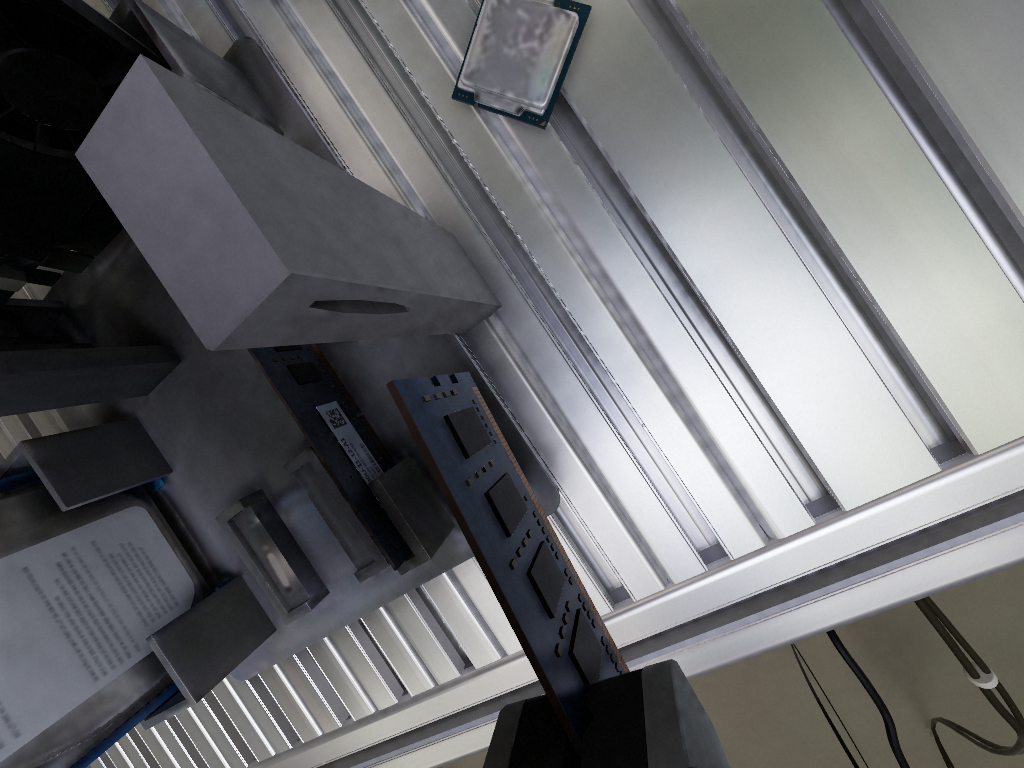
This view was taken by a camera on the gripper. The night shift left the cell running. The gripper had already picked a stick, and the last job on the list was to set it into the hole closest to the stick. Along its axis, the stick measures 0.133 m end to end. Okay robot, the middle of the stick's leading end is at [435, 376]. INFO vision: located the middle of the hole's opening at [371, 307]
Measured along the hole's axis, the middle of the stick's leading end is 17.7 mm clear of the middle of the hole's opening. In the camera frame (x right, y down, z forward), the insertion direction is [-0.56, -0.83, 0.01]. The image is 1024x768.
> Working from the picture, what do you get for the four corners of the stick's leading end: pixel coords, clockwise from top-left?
[385, 384], [392, 380], [468, 371], [464, 374]
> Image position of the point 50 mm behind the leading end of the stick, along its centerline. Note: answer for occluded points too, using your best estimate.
[562, 617]
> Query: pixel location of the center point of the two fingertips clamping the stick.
[606, 708]
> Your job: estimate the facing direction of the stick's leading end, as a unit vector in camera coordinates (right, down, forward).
[-0.48, -0.88, 0.07]
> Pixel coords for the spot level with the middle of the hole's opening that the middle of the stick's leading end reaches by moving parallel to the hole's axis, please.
[383, 300]
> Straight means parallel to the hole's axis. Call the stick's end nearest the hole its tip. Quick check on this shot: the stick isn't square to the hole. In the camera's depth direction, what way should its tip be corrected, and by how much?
Toward the camera, 3°
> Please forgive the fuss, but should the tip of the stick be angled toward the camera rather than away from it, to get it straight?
Yes
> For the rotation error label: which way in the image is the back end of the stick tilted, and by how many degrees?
Left, 6°
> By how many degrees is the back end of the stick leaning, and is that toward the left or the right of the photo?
6°, toward the left.
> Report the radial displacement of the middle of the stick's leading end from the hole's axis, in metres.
0.003 m
